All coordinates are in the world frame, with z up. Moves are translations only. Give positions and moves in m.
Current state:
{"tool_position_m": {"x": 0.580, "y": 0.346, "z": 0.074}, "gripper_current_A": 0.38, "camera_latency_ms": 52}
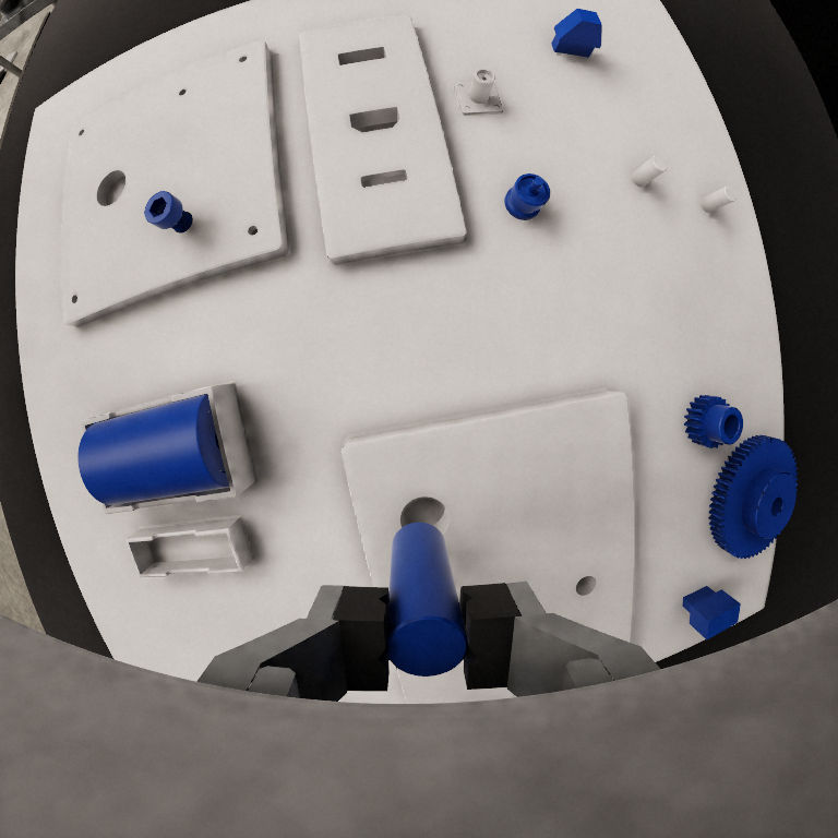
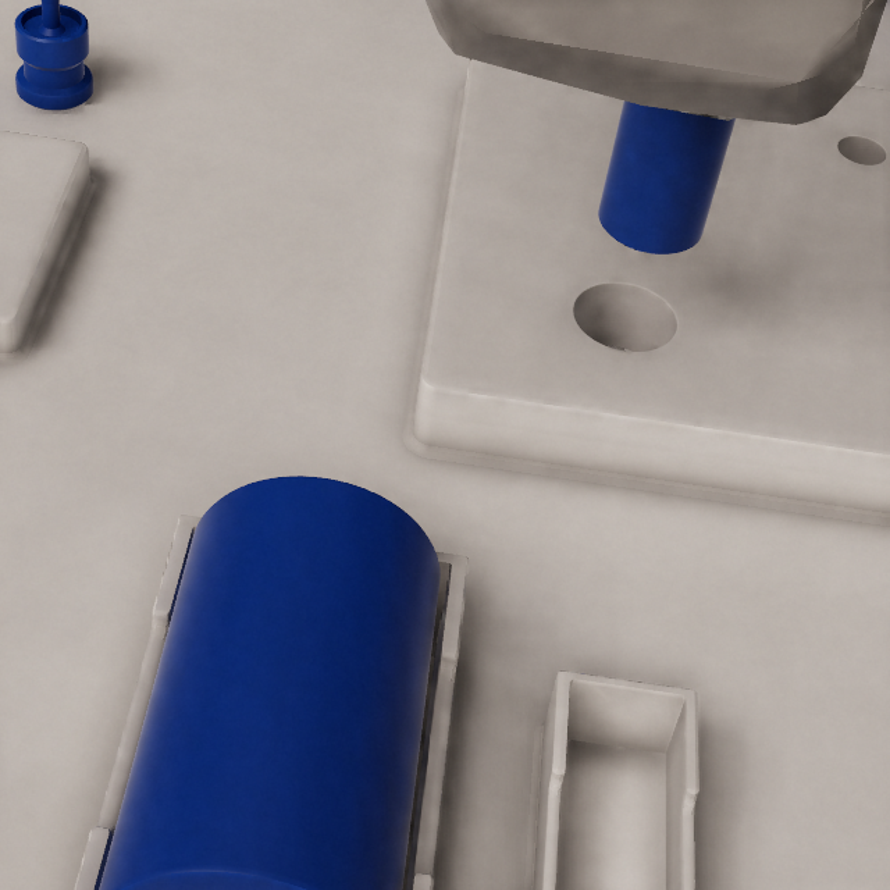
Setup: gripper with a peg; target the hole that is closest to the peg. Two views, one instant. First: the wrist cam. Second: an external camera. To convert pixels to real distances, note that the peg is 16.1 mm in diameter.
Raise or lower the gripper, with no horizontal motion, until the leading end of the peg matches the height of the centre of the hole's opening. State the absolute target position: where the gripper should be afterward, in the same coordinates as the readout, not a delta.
{"x": 0.580, "y": 0.346, "z": 0.053}

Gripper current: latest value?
0.38 A

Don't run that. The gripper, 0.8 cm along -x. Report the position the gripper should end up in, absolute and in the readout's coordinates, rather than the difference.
{"x": 0.572, "y": 0.346, "z": 0.074}
